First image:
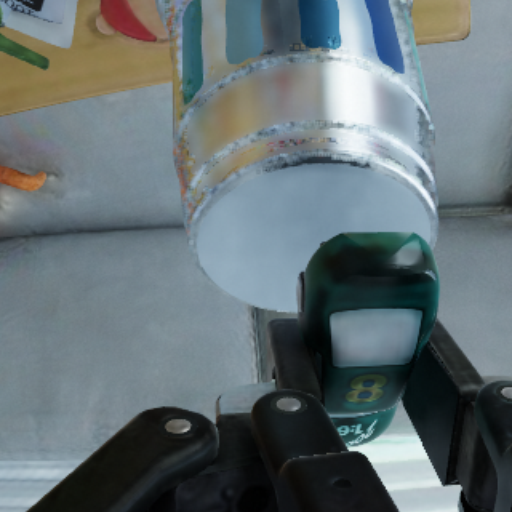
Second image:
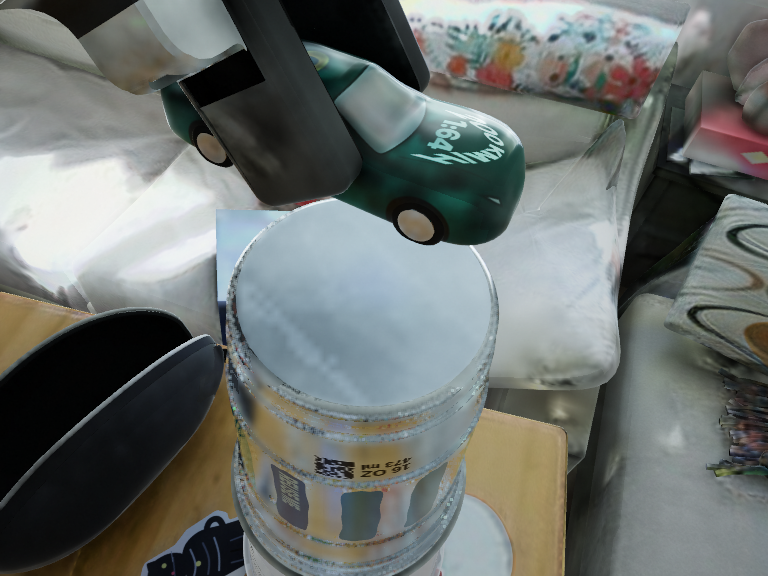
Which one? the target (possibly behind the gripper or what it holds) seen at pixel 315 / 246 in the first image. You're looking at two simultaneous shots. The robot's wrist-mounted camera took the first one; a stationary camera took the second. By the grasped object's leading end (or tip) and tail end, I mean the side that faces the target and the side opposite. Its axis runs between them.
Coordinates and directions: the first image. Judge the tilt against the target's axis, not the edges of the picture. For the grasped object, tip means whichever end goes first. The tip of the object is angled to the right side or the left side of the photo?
It is angled to the left side.
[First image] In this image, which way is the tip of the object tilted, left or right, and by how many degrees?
Left, 2 degrees
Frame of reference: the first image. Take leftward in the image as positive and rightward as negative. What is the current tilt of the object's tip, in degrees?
2°
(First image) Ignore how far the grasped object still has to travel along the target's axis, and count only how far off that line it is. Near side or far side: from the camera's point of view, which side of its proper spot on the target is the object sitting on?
Near side
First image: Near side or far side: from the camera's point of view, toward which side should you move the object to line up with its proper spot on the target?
Far side
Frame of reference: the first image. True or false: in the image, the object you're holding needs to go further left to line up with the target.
True
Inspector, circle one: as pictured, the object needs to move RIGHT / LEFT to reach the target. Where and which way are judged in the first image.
Left
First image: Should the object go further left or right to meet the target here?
left
